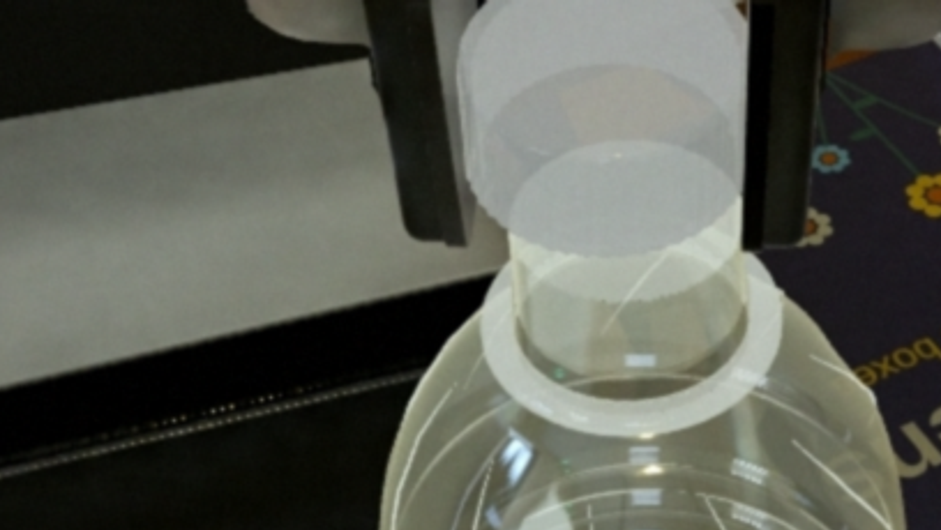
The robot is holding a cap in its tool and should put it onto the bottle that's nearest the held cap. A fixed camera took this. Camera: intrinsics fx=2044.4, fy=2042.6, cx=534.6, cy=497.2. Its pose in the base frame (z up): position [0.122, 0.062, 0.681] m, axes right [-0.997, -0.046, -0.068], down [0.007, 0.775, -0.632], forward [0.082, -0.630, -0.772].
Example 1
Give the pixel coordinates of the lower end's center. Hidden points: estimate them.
(608, 151)

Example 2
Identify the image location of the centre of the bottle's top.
(626, 217)

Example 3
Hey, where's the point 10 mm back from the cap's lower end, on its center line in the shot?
(606, 77)

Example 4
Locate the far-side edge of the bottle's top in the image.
(622, 138)

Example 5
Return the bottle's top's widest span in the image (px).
238 px

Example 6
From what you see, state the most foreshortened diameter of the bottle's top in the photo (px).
163 px

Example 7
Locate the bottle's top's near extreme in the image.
(630, 303)

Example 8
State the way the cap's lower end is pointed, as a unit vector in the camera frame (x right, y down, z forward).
[0.05, 0.58, 0.81]

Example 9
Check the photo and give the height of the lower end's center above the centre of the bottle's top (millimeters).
5 mm

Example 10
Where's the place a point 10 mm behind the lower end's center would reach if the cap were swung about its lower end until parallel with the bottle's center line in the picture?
(604, 72)

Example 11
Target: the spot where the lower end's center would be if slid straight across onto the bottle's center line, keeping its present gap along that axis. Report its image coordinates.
(624, 183)

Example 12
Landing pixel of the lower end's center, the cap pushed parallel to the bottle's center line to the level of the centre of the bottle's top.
(610, 185)

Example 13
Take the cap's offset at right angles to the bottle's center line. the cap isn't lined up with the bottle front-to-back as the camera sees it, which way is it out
back, away from the camera

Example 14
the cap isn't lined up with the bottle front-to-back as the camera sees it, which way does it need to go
forward, toward the camera

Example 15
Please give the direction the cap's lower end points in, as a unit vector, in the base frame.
[0.02, -0.06, -1.00]

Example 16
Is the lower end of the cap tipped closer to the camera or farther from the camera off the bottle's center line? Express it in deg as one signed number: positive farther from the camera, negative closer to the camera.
+3.6

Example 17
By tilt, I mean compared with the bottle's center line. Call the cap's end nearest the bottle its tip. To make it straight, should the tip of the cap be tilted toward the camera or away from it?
The tip should be tilted 3.6° toward the camera.

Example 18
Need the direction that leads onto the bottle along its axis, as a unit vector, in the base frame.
[0.00, 0.00, -1.00]

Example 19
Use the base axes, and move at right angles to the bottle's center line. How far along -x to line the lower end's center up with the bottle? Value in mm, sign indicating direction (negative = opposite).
+2

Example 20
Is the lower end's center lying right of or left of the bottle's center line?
left

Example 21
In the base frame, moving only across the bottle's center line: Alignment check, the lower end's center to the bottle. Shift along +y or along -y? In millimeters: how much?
+y, 5 mm

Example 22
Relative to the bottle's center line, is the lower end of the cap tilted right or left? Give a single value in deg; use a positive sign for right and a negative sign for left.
-0.9
